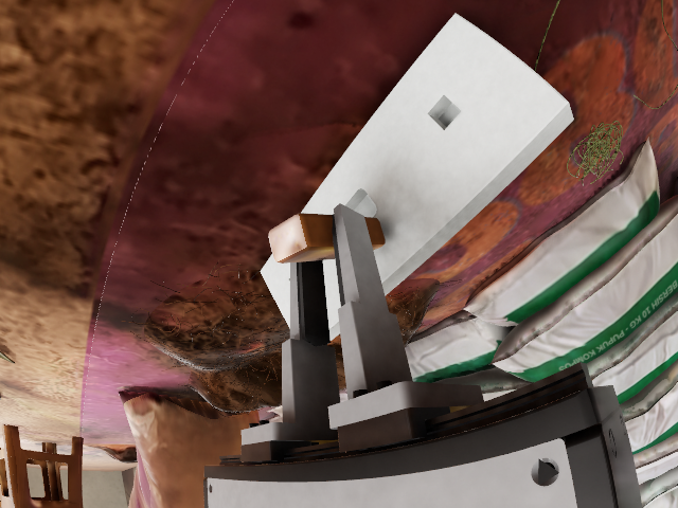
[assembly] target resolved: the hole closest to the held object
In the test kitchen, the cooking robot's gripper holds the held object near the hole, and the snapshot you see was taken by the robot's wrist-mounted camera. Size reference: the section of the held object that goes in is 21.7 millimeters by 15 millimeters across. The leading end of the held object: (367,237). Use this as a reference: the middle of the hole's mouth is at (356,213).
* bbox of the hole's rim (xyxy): [336, 185, 379, 239]
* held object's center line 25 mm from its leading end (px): (334,238)
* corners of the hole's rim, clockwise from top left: (361,185), (379,210), (352,239), (336,215)
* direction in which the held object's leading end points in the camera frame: [0.65, -0.05, 0.76]
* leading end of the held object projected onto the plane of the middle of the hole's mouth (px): (370,237)
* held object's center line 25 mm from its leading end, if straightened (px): (332,242)
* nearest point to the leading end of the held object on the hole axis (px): (353,213)
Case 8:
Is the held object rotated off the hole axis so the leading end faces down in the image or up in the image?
down
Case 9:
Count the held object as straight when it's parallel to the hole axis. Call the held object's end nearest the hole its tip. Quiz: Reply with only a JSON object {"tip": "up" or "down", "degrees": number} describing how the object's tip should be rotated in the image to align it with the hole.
{"tip": "up", "degrees": 4}
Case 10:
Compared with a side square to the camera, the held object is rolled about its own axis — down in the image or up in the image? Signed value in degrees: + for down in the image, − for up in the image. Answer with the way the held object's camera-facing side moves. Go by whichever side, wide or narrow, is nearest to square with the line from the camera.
-19
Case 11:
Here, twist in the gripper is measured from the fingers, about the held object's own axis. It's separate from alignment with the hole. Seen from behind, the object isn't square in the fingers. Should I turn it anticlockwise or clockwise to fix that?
anticlockwise
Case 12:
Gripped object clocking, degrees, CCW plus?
-13°
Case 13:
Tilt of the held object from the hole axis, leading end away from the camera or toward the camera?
away
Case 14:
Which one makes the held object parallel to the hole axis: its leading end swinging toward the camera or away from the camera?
toward
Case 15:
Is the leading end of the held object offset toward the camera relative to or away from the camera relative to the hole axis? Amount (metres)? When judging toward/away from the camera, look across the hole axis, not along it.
0.0079 m toward
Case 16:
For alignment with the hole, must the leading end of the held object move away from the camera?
yes
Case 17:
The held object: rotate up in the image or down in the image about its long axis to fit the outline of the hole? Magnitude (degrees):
19° up
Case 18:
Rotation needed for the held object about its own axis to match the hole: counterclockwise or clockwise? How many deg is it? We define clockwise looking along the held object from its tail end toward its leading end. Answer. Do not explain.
19° counterclockwise
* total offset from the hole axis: 0.0151 m
